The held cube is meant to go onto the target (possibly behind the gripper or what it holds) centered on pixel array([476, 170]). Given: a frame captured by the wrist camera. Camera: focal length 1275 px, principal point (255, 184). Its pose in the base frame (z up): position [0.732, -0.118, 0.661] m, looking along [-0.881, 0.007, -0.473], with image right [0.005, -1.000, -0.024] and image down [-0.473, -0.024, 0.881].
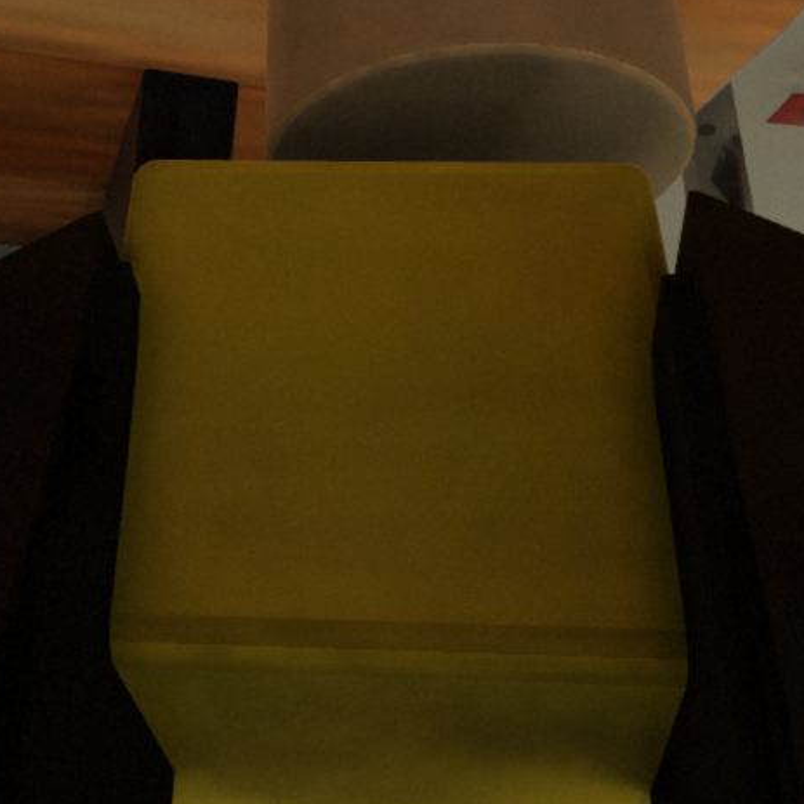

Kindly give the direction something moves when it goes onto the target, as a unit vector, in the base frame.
[0.00, 0.00, -1.00]
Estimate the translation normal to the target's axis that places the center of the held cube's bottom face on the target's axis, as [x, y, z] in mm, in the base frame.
[1.2, -6.5, 0.0]
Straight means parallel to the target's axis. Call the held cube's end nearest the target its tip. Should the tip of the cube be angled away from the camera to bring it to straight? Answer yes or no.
no
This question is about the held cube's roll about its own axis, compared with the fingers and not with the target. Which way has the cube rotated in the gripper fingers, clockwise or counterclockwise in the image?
Clockwise
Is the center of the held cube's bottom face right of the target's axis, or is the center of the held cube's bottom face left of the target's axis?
Left
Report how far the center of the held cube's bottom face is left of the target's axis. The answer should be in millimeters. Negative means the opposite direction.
+6.6
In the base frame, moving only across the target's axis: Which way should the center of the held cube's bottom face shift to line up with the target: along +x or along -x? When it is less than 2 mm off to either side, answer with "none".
none
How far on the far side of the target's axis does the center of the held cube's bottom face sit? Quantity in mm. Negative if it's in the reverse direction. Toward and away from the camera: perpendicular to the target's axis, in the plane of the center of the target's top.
+0.2
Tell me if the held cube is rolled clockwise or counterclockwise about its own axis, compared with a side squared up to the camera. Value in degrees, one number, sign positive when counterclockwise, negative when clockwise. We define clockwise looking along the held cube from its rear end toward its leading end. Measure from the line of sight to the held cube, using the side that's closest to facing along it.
-2.1
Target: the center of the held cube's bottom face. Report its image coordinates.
(381, 303)
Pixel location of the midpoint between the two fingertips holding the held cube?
(383, 342)
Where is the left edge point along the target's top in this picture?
(264, 179)
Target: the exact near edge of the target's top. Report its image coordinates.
(479, 50)
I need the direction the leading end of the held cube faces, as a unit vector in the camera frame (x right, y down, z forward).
[0.05, -0.76, 0.65]
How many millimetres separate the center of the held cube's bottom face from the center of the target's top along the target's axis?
9.4 mm
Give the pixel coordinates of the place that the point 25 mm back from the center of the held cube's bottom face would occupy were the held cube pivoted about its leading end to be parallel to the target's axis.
(391, 716)
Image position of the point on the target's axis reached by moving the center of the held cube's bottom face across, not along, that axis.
(484, 298)
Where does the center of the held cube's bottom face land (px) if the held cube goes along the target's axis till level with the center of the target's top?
(378, 176)
